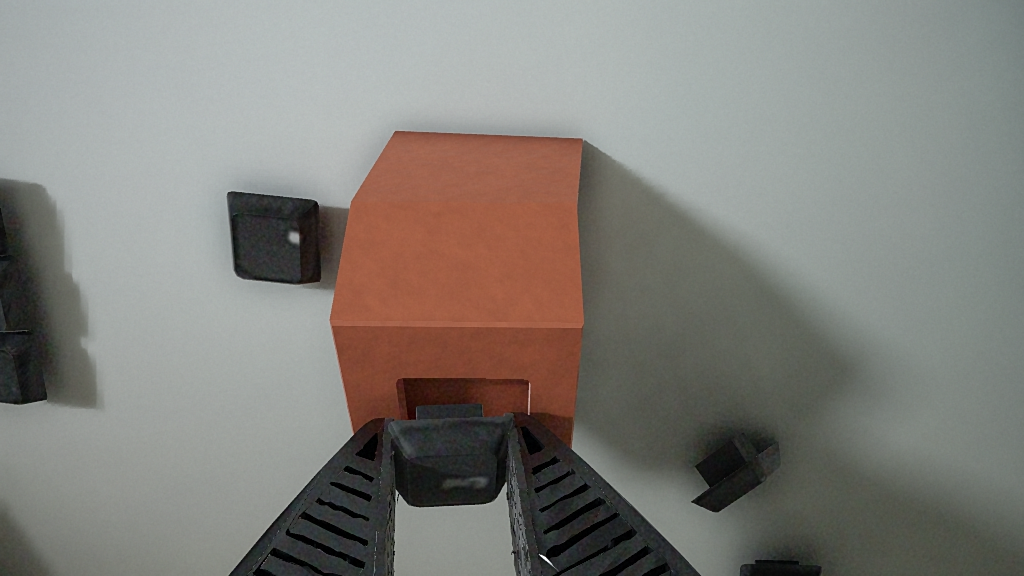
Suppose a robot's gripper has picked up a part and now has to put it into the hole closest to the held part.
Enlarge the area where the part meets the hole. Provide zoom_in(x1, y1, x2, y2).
zoom_in(280, 236, 620, 576)
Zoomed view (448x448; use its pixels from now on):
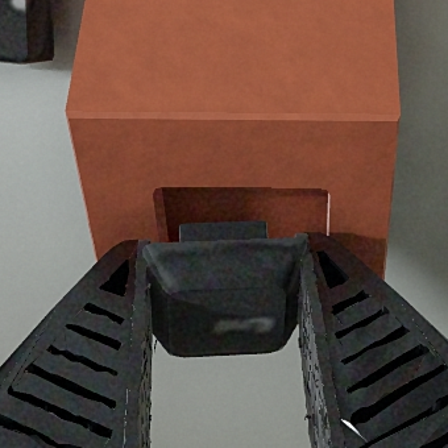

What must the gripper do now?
Tilt the part's rear end 5° left, pivoting on its leading end. Turn it 3° counterclockwise, as seen from its rear end. Move the part 2 mm right. Then push it straight in.

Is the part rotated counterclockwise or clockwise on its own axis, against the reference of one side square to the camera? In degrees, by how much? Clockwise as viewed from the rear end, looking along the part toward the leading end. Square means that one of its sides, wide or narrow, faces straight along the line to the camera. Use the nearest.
Clockwise, 2°

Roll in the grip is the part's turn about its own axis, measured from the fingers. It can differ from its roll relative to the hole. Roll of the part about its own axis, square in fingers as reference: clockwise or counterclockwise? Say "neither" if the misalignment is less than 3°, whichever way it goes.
neither
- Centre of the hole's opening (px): (243, 239)
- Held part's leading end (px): (222, 247)
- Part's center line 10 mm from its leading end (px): (226, 321)
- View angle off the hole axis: 55°
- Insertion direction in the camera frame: [0.01, -0.73, 0.68]
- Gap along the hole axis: 1 mm
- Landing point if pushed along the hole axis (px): (223, 237)
